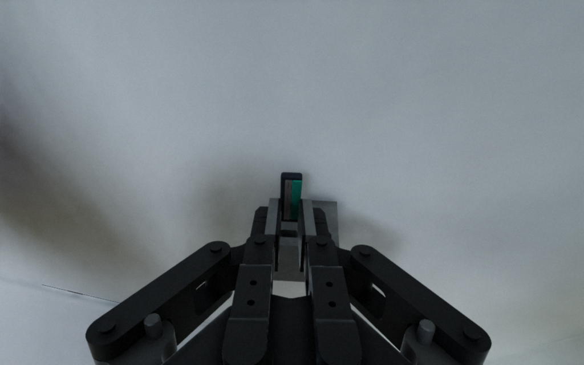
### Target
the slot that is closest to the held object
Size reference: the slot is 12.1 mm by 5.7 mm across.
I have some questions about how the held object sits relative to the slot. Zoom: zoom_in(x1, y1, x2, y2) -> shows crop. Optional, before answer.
zoom_in(220, 150, 330, 260)
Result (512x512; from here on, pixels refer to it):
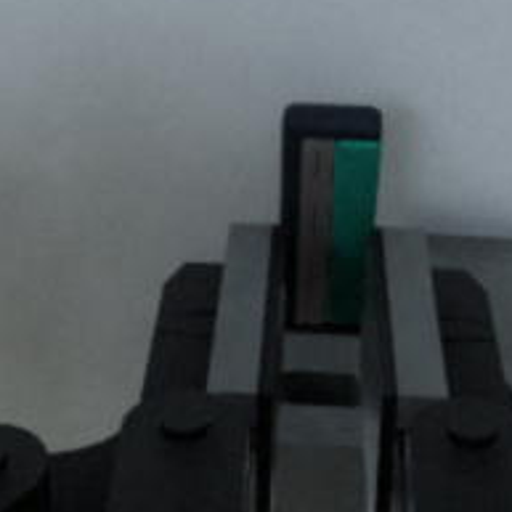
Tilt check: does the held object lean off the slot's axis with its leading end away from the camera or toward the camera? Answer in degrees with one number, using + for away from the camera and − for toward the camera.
1
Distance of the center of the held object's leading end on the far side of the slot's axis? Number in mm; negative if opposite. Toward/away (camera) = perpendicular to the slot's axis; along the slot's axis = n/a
-4.1
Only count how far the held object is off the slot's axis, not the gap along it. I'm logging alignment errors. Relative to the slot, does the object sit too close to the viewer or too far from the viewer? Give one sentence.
It sits too close to the viewer.
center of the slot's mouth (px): (318, 388)
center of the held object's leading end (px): (321, 320)
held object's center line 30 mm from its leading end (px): (330, 165)
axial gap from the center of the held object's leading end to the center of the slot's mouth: 21.4 mm
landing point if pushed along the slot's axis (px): (319, 413)
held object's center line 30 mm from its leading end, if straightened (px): (325, 162)
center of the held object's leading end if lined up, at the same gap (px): (320, 295)
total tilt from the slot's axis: 1°
